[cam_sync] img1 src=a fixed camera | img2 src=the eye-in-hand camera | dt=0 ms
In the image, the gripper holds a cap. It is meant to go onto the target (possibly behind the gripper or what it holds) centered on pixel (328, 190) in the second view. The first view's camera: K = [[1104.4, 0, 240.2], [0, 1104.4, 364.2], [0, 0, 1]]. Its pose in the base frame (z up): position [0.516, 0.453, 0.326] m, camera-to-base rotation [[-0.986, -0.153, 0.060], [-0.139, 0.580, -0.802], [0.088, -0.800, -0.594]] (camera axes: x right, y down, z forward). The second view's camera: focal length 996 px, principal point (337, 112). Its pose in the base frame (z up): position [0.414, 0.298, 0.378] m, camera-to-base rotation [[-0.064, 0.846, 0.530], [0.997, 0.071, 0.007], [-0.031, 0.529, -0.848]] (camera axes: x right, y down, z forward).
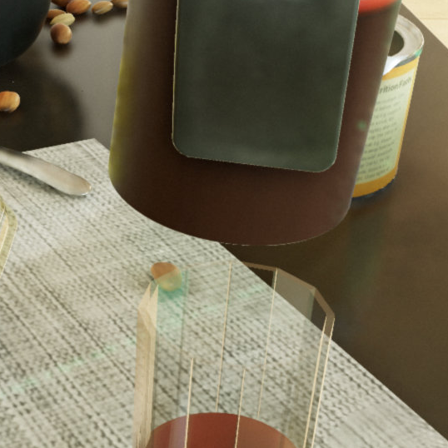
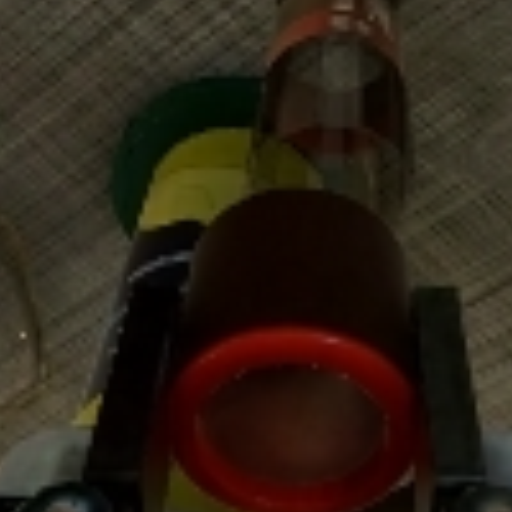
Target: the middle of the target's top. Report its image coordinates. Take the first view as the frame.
(236, 311)
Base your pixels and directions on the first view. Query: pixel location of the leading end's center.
(230, 181)
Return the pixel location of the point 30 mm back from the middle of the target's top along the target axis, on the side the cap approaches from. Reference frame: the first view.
(253, 147)
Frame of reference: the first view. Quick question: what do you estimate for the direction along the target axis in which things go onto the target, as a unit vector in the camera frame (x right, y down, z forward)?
[-0.09, 0.80, 0.59]
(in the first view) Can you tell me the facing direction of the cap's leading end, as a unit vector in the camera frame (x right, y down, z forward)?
[-0.15, 0.78, 0.61]
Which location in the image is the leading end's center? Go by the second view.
(299, 278)
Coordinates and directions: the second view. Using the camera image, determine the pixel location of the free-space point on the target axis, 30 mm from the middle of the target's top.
(321, 297)
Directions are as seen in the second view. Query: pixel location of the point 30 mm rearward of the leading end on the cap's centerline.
(290, 403)
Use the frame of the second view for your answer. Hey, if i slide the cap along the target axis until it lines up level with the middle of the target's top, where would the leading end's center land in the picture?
(306, 204)
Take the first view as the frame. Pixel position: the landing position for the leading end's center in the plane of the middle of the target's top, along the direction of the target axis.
(219, 295)
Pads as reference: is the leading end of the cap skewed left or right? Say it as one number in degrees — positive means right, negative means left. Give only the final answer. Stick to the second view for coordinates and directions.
+1
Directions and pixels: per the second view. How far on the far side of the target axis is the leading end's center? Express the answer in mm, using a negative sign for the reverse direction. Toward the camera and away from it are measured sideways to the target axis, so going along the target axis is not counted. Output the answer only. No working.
+3.6
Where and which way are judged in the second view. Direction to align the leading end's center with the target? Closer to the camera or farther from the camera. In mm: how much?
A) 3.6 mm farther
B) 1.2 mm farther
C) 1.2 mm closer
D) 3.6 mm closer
D
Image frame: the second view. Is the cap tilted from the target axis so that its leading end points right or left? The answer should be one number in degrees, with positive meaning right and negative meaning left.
-1
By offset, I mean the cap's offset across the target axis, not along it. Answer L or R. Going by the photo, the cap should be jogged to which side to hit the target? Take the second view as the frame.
R
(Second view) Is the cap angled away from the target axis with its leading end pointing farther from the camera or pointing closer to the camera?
Farther
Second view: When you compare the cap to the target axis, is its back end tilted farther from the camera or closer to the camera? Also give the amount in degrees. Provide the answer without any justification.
Closer, 3°
